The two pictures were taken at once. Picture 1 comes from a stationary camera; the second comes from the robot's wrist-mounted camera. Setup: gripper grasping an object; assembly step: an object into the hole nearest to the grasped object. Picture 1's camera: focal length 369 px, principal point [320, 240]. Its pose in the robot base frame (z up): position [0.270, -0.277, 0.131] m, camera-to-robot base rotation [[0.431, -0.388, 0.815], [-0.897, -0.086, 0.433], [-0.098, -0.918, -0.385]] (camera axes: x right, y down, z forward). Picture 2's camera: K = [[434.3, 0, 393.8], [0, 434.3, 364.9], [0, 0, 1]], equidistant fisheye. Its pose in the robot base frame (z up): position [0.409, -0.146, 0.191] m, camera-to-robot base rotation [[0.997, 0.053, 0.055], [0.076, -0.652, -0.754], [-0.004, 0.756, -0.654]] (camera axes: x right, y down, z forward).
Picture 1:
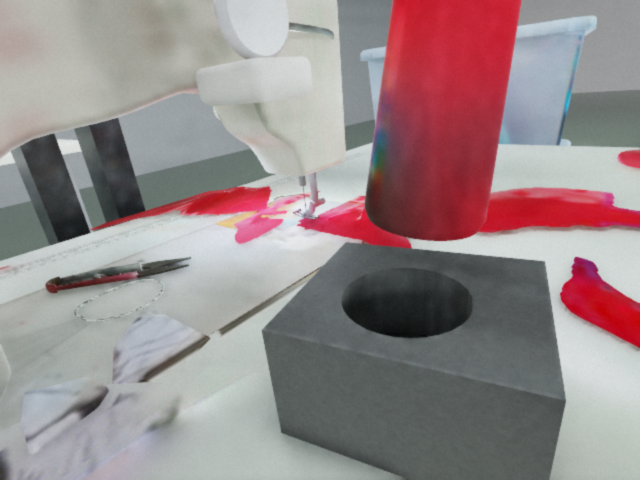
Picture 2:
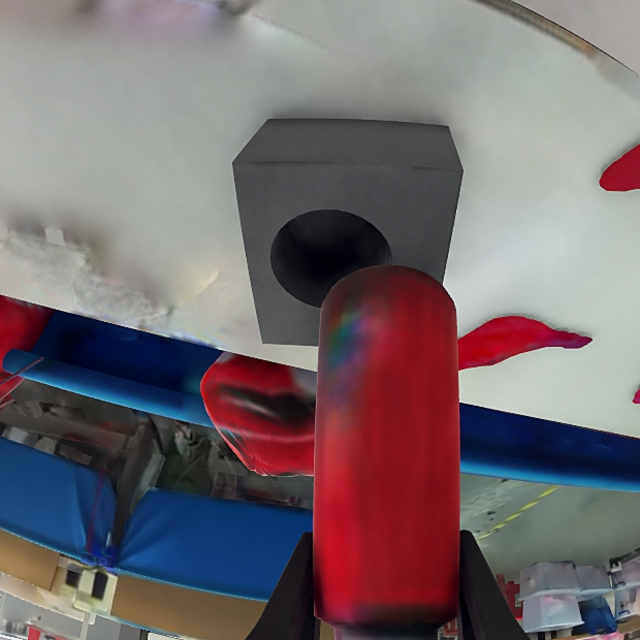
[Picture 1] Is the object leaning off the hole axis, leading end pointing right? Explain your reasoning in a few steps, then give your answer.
Leading end at [421, 217]
50 mm back along its center line: [441, 84]
If it were straight, that would be at [423, 85]
The difference has a component of 18.8 px right
At about 2.98 px/mm, that's 18.8 / 2.98 = 6.3 mm
Its tail end leans asin(6.3 / 50) = 7° that way, so its leading end points left
Answer: No
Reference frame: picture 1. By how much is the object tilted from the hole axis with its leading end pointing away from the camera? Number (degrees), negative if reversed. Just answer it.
1
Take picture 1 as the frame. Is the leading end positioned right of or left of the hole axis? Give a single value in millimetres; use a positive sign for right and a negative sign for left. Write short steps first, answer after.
Leading end at [421, 217], hole at [405, 297]
Gap along the axis ≈ 24.2 mm
Pushed straight in, it lands at [421, 270]
Its miss has a component of 16.4 px right
Scale that way ≈ 2.53 px/mm
Offset = 16.4 / 2.53 = 6.5 mm
Answer: 6.5
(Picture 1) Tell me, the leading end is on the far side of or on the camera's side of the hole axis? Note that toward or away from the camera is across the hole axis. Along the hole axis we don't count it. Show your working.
Picture 1: leading end at [421, 217], hole at [405, 297]
Picture 2: leading end at [388, 310], hole at [330, 263]
Let g be the gap along the axis, d the offset away from picture 1's camera, and s the offset to the right in picture 1
s ≈ 6.5 mm
In picture 1 it looks 32.2 mm out along the axis: 0.85 g + 0.53 d - 0.01 s = 32.2
In picture 2 it looks 23.0 mm across the axis (right is positive): 0.92 d + 0.38 s = 23.0
Solving: g = 24.0 mm, d = 22.3 mm
Answer: Far side
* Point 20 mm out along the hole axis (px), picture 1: [404, 249]
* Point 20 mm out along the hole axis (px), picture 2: [324, 296]
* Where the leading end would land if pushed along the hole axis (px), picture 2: [389, 269]
